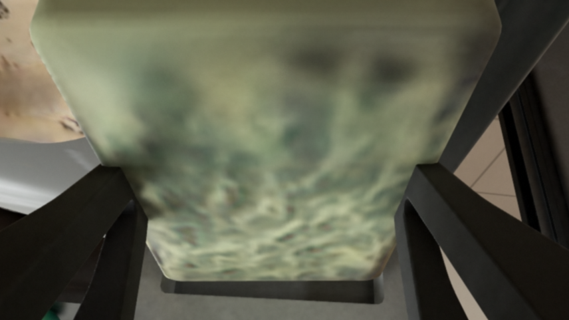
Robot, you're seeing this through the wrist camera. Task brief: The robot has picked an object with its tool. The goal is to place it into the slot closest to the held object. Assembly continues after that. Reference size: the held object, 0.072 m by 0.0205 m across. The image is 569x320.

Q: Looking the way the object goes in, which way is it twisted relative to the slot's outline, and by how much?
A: Counterclockwise, 3°
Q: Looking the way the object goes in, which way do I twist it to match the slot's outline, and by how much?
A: Clockwise, 3°
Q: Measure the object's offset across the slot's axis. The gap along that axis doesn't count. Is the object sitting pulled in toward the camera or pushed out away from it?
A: Pushed out away from the camera, 3.6 mm.
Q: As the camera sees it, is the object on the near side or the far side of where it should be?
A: the far side
